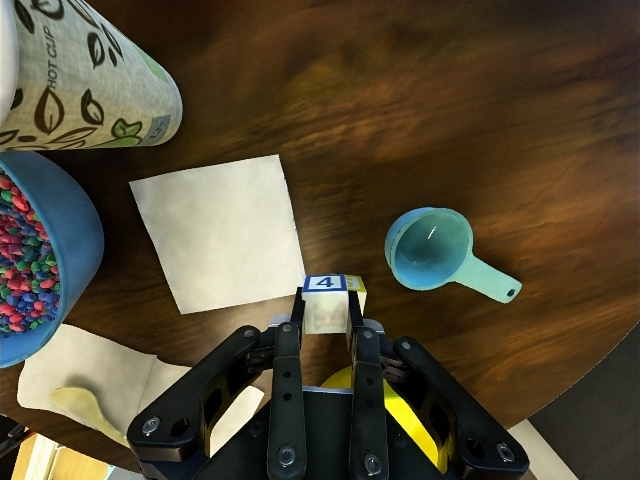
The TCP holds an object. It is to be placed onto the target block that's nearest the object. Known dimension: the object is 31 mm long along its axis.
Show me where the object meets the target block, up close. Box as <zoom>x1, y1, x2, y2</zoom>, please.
<zoom>250, 210, 380, 340</zoom>
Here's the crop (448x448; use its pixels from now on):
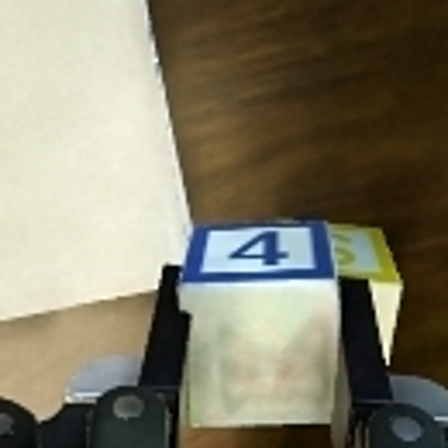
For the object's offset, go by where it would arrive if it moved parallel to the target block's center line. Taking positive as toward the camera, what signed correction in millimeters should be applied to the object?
-16.2 mm
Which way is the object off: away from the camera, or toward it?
toward
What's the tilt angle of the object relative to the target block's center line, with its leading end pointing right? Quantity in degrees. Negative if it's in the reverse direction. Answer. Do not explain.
1
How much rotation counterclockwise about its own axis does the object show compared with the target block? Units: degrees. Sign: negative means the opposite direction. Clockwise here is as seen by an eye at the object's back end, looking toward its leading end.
10
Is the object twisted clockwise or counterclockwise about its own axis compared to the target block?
Counterclockwise
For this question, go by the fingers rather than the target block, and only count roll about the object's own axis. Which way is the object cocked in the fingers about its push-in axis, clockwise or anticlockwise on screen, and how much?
anticlockwise, 8°
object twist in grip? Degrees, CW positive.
-8°
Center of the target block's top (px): (330, 335)
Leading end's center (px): (263, 284)
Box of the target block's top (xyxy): [259, 272, 404, 396]
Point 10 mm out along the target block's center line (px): (335, 361)
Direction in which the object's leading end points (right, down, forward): [0.03, -0.21, 0.98]
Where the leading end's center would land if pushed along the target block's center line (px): (263, 279)
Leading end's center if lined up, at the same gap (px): (331, 341)
